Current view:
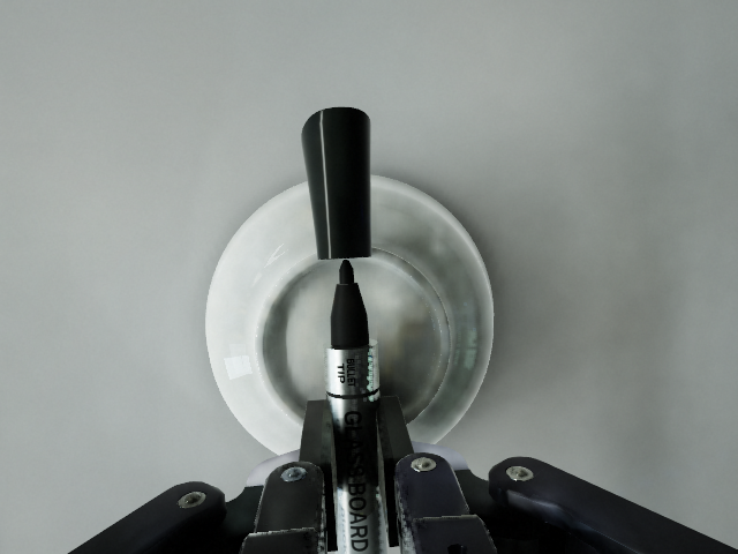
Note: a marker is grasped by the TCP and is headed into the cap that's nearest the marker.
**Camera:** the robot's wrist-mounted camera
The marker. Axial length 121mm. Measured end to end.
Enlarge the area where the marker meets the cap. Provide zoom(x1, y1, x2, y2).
zoom(280, 240, 400, 360)
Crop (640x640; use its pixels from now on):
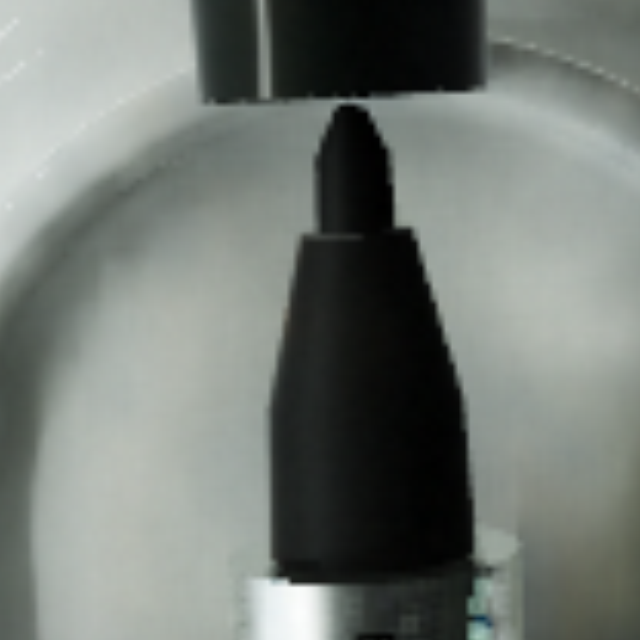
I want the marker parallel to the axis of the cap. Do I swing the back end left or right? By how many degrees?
0°
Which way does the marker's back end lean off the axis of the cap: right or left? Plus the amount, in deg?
0°
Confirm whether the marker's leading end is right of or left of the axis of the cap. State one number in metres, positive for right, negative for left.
0.0003
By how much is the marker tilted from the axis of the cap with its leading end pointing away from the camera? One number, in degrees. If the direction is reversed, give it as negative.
-3
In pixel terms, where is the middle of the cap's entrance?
[343, 97]
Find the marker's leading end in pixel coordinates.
[349, 101]
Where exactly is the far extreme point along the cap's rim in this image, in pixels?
[343, 98]
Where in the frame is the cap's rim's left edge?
[216, 103]
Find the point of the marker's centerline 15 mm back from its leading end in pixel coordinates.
[364, 386]
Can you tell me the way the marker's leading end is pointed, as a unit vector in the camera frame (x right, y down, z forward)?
[-0.05, -1.00, -0.08]
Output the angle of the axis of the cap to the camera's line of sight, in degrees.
89
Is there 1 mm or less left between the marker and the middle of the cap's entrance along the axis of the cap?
Yes
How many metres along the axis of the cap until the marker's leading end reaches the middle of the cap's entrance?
0.0003 m
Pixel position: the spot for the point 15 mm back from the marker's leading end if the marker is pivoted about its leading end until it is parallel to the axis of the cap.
[364, 388]
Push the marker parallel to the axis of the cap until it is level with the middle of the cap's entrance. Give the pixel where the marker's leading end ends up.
[349, 96]
